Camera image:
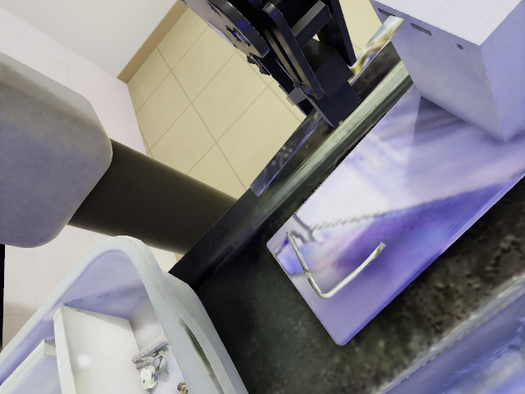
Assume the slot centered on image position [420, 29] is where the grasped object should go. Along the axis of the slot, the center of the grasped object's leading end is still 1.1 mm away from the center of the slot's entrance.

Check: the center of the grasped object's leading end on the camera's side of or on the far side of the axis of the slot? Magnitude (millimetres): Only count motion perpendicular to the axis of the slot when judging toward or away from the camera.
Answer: Far side, 4.0 mm
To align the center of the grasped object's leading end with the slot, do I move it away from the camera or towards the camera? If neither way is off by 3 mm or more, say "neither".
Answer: Towards
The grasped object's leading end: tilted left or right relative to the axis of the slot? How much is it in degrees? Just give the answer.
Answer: Left, 1°
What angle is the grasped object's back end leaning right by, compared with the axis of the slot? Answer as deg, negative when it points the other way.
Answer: 1
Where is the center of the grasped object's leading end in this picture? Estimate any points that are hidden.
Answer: (397, 17)
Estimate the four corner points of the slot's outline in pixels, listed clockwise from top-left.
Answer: (409, 21), (430, 31), (432, 36), (411, 27)
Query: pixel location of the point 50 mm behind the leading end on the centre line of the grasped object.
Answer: (316, 115)
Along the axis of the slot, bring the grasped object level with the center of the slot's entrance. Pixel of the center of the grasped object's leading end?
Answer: (399, 15)
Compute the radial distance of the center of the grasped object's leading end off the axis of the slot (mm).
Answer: 10.6 mm
